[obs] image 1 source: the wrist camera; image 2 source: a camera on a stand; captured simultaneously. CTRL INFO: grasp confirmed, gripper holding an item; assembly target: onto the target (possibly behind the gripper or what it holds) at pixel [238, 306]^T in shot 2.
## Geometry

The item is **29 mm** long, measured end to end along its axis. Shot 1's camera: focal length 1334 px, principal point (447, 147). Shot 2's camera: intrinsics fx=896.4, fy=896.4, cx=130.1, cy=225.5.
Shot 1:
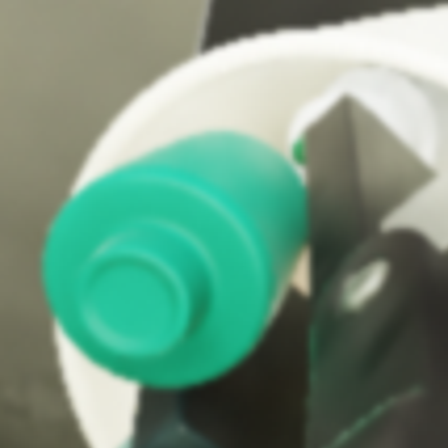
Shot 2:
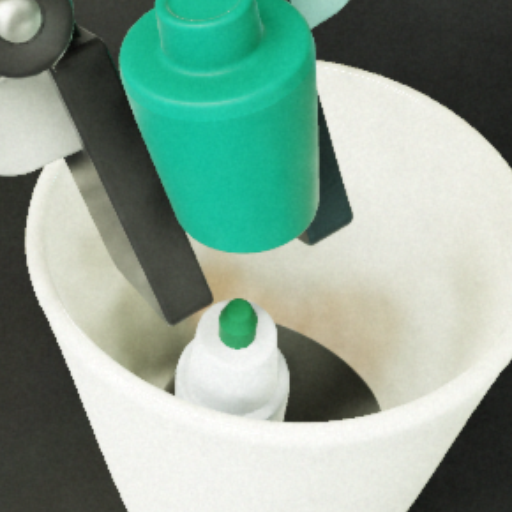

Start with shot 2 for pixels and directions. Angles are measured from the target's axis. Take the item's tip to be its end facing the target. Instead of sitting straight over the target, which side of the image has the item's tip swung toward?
Right

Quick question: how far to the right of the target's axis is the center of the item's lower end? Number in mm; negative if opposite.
1

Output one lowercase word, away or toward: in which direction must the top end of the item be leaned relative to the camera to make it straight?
away

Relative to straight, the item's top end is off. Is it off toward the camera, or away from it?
toward

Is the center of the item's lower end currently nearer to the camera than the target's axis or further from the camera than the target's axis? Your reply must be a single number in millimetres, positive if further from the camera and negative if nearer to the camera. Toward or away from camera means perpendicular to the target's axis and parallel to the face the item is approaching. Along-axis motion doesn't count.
0

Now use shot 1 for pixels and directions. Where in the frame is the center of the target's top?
(305, 154)

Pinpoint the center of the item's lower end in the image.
(229, 209)

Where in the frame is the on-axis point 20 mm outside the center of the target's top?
(232, 206)

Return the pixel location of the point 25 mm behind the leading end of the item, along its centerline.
(139, 284)

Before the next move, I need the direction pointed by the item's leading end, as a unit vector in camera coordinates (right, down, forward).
[0.13, -0.19, 0.97]

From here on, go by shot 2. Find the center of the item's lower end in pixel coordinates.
(245, 201)

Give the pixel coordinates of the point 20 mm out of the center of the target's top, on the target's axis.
(240, 202)

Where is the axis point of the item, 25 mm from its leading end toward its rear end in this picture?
(213, 29)

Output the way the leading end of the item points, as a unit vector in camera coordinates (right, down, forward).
[0.22, 0.63, 0.74]

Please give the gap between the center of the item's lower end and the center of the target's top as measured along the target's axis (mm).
20 mm

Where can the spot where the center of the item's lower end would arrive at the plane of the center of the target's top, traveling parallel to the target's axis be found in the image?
(242, 304)

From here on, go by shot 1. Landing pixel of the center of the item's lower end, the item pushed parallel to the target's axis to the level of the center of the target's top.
(302, 158)

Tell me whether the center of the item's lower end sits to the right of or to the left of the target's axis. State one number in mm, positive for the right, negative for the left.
0

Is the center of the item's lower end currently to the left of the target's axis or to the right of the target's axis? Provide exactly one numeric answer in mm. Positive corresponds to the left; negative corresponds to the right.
0

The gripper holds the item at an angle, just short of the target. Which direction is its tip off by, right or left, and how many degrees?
Left, 7 degrees
